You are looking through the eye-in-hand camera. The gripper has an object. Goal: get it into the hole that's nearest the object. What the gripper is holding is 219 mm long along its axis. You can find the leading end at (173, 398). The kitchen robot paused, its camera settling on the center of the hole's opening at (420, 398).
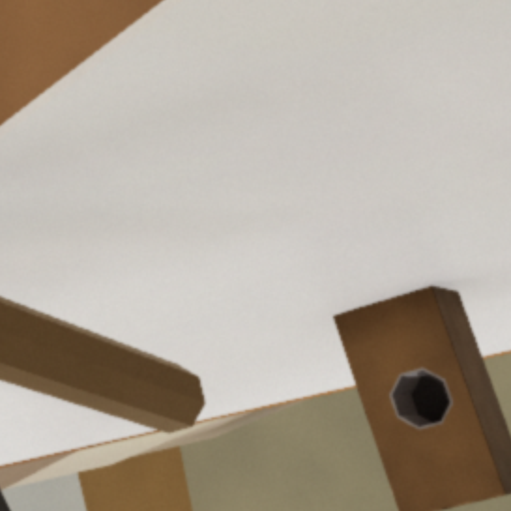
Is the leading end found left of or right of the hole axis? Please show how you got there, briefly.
Leading end at (173, 398), hole at (420, 398)
Gap along the axis ≈ 125.3 mm
Pushed straight in, it lands at (403, 396)
Its miss has a component of 17.2 px left
Scale that way ≈ 5.39 px/mm
Offset = 17.2 / 5.39 = 3.2 mm
Final answer: left
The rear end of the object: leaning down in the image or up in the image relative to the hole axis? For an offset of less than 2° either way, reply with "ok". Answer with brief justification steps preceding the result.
Leading end at (173, 398)
30 mm back along its center line: (58, 358)
If it were straight, that would be at (83, 399)
The difference has a component of 41.1 px up in the image
At about 8.51 px/mm, that's 41.1 / 8.51 = 4.8 mm
Its rear end leans asin(4.8 / 30) = 9° that way, so its leading end points down in the image
Final answer: up
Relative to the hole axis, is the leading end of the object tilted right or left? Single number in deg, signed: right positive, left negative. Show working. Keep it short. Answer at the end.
Leading end at (173, 398)
30 mm back along its center line: (58, 358)
If it were straight, that would be at (83, 399)
The difference has a component of 25.2 px left
At about 7.8 px/mm, that's 25.2 / 7.8 = 3.2 mm
Its rear end leans asin(3.2 / 30) = 6° that way, so its leading end points right
Final answer: 6
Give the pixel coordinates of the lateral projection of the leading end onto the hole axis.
(196, 402)
